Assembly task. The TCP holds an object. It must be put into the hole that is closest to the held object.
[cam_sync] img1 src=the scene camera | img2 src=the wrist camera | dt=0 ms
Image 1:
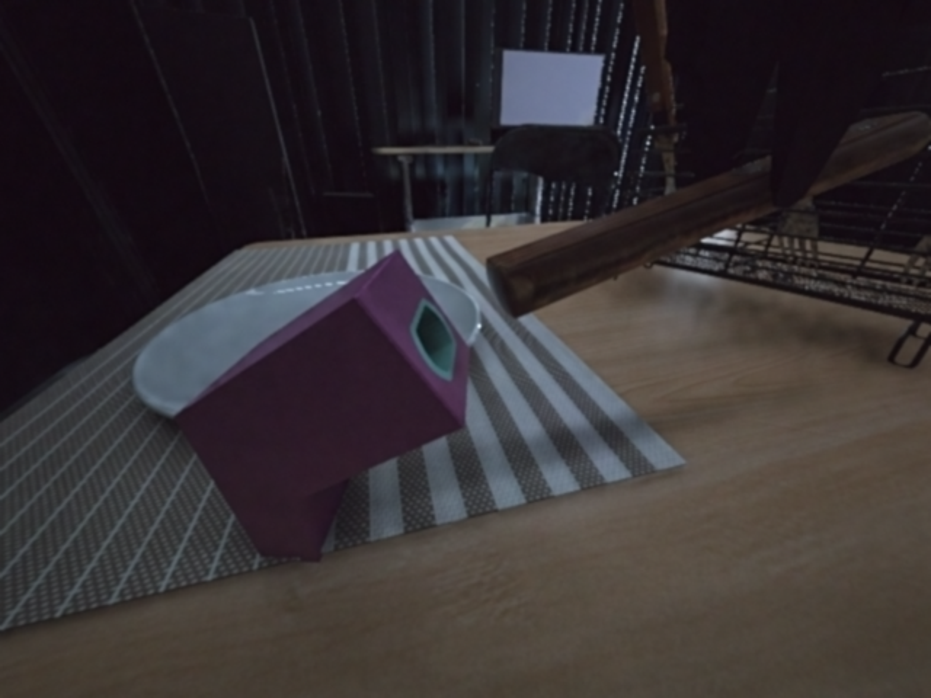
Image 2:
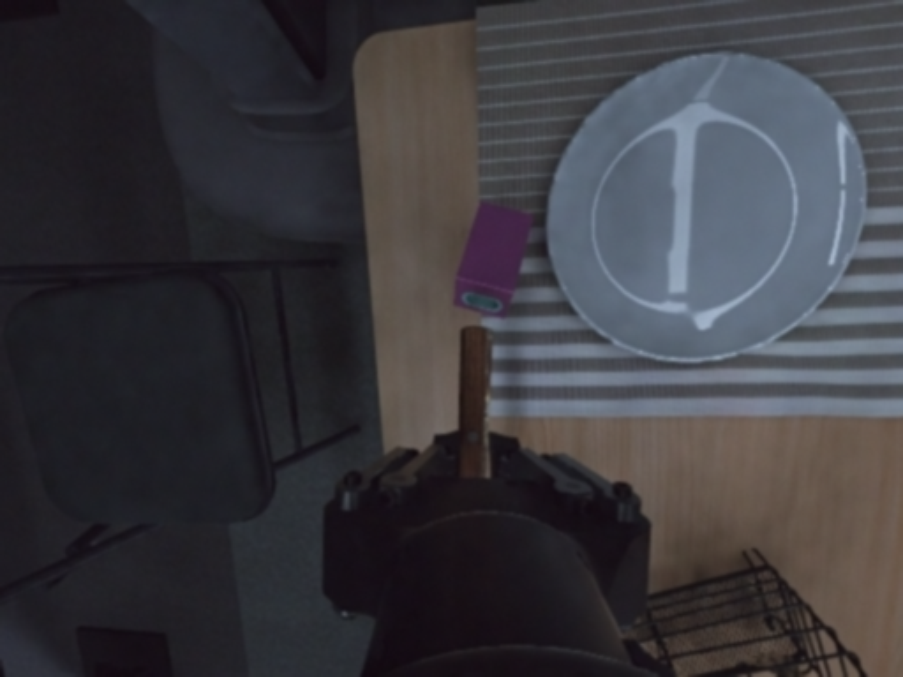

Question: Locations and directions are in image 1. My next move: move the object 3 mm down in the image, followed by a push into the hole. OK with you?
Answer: Not yet. Swing the object's back end 9° up in the image and 17° towards the camera, pivoting on its leading end. Then make that move, and push it straight in.
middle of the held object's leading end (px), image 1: [492, 290]
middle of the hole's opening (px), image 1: [436, 337]
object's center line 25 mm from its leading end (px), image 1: [593, 252]
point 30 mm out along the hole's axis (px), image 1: [547, 275]
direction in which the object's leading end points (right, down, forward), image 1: [-0.94, 0.35, -0.01]
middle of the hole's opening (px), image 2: [482, 302]
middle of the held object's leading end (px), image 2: [476, 326]
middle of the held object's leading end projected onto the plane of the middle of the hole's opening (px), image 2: [484, 300]
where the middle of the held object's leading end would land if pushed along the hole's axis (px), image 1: [429, 325]
